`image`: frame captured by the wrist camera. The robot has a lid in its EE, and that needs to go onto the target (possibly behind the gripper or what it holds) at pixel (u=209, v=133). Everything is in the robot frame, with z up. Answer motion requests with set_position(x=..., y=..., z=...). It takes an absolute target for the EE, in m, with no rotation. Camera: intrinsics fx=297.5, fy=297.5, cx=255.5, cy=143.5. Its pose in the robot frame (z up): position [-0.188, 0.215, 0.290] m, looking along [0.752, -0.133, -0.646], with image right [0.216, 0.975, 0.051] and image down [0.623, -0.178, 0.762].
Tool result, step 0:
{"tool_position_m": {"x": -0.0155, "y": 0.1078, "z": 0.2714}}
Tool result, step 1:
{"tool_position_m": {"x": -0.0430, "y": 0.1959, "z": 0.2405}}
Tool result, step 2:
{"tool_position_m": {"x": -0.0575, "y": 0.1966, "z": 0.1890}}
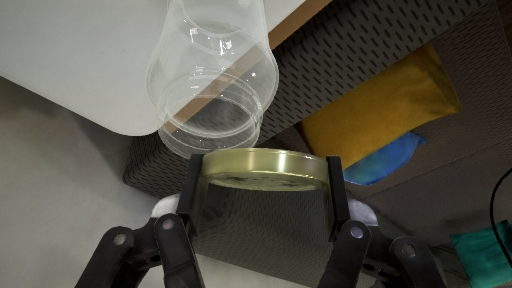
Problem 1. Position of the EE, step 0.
{"x": -0.0155, "y": 0.1078, "z": 0.2714}
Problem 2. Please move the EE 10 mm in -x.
set_position(x=-0.0675, y=0.1966, z=0.1890)
